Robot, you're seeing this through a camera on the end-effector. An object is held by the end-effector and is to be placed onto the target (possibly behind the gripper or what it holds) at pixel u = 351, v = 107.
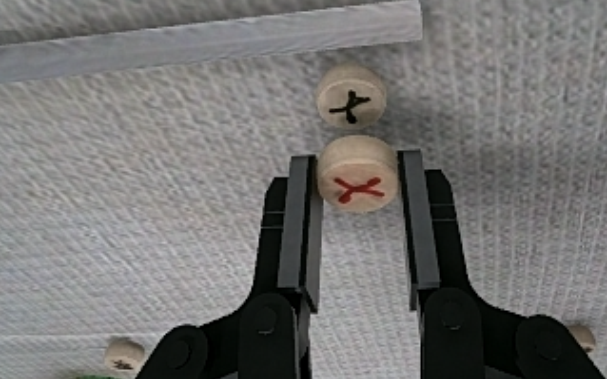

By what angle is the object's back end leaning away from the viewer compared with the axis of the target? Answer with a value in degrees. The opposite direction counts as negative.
-1

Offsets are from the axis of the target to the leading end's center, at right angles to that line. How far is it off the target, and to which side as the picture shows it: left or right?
2 mm to the right

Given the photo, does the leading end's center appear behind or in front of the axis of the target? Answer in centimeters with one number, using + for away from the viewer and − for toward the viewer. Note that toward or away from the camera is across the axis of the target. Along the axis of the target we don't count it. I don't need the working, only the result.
0.0

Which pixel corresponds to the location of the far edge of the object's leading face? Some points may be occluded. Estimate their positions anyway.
(358, 185)

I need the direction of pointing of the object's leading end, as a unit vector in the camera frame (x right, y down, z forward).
[0.02, -0.61, 0.79]

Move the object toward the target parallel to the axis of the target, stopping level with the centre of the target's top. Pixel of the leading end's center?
(357, 107)

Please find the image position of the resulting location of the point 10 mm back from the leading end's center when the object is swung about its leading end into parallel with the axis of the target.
(358, 186)
